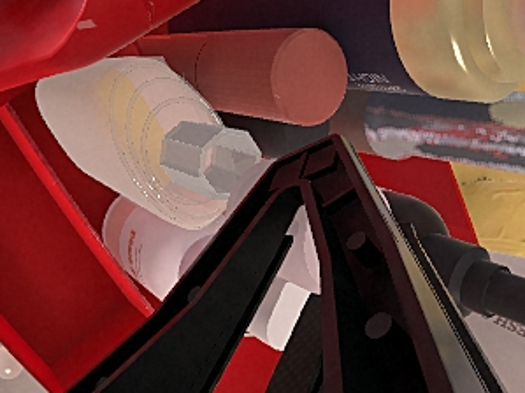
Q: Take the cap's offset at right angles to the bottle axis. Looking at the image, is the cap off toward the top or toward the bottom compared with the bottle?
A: It's off toward the bottom of the image.
